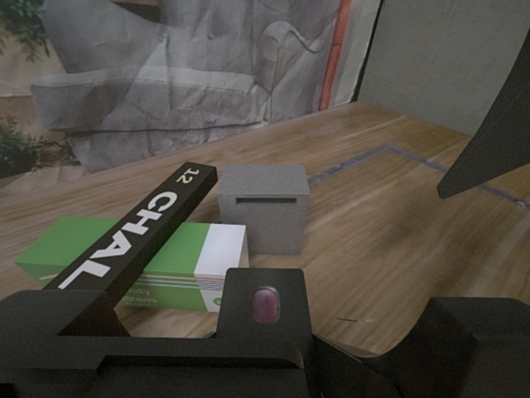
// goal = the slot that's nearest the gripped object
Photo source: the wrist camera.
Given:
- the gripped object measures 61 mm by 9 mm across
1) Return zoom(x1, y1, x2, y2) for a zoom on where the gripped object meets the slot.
zoom(130, 150, 360, 380)
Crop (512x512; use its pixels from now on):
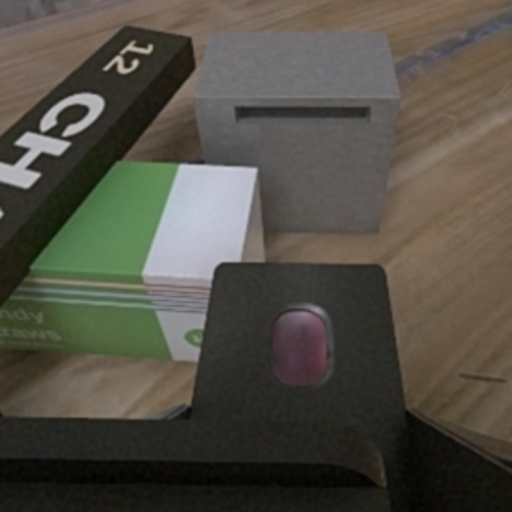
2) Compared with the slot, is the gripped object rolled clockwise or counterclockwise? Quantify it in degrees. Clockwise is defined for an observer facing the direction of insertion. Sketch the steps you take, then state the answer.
Across its leading end, its midline runs from (218, 268) to (381, 271)
Matched to the slot, that would run from (218, 269) to (381, 270)
So it's rolled about 1° clockwise
So: clockwise, 1°
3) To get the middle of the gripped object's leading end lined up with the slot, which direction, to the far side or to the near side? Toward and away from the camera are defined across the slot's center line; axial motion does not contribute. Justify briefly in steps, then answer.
Leading end at (299, 269), slot at (302, 115)
Gap along the axis ≈ 74.5 mm
Pushed straight in, it lands at (302, 130)
Its miss has a component of 14.9 px to the far side
Scale that way ≈ 1.58 px/mm
Offset = 14.9 / 1.58 = 9.4 mm
So: near side
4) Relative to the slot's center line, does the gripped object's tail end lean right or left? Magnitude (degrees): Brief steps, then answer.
Leading end at (299, 269)
30 mm back along its center line: (298, 351)
If it were straight, that would be at (298, 354)
The difference has a component of 0.3 px right
At about 3.15 px/mm, that's 0.3 / 3.15 = 0.1 mm
Its tail end leans asin(0.1 / 30) = 0° that way
So: 0°
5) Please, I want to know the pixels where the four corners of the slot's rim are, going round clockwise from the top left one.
(234, 106), (371, 106), (369, 124), (236, 124)
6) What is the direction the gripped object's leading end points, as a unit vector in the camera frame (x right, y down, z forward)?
[0.01, -0.60, 0.80]
